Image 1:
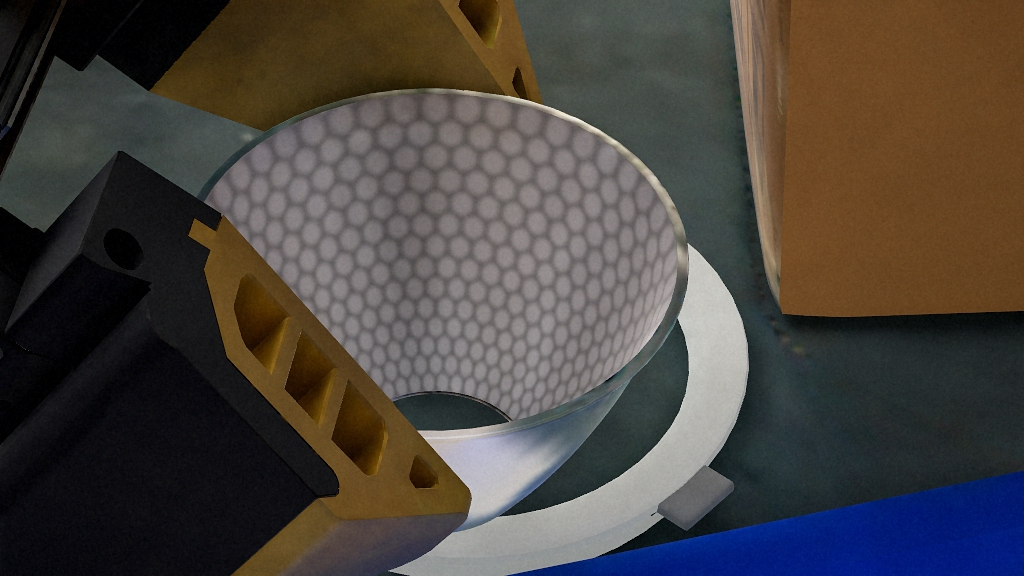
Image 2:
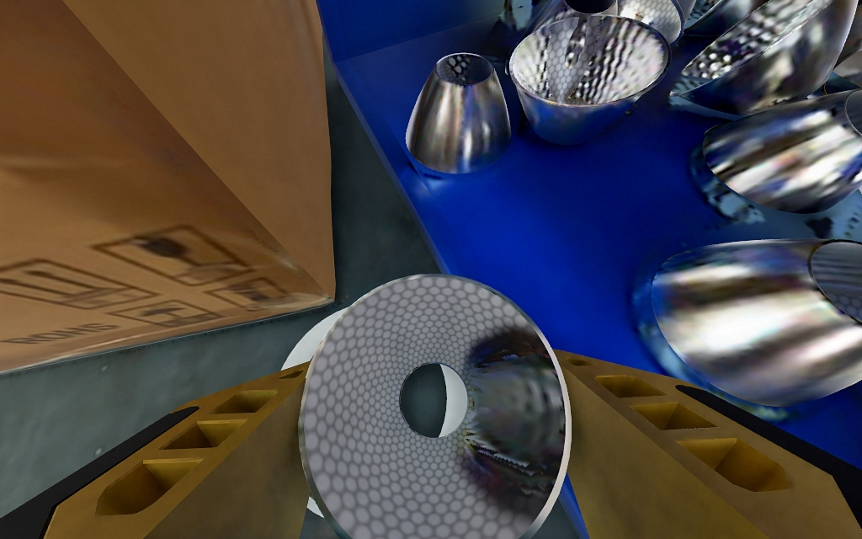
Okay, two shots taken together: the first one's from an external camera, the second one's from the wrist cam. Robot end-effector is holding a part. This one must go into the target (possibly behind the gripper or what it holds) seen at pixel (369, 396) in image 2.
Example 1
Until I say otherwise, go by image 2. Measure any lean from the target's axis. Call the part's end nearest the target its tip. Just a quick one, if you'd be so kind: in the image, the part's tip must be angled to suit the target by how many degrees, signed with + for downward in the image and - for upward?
-3°
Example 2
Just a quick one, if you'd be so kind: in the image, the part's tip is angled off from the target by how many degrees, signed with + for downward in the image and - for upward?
+3°
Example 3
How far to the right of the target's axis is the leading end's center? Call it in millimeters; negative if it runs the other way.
29.0
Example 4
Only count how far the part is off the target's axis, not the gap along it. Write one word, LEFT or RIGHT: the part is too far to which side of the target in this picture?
RIGHT
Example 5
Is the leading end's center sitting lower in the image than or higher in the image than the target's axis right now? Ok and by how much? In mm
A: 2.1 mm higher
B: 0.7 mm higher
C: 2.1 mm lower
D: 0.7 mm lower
D
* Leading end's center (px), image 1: (434, 459)
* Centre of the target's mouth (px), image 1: (478, 354)
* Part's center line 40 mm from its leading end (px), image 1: (433, 277)
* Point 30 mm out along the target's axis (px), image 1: (469, 221)
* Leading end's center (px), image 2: (433, 398)
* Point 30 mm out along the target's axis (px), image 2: (351, 397)
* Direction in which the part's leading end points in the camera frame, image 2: [0.01, 0.47, 0.88]
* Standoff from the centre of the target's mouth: 4.9 mm
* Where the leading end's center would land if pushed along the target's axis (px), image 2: (433, 398)
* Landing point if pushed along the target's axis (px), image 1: (436, 480)
